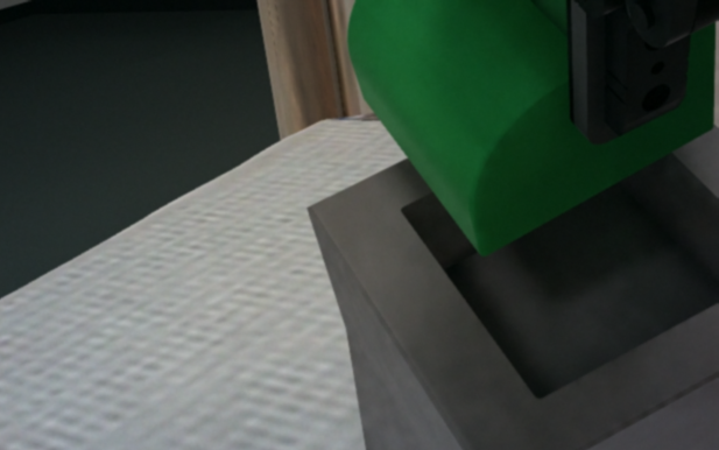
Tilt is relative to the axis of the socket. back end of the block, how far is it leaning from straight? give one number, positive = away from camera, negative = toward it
-3°

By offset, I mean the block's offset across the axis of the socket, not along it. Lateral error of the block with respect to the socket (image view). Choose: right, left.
Left

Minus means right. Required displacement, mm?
-10.6 mm

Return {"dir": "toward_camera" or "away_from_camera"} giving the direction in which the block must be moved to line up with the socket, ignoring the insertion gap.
{"dir": "toward_camera"}

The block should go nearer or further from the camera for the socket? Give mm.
Nearer, 32.3 mm.

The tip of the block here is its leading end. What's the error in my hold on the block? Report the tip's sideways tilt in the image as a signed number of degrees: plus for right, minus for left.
3°
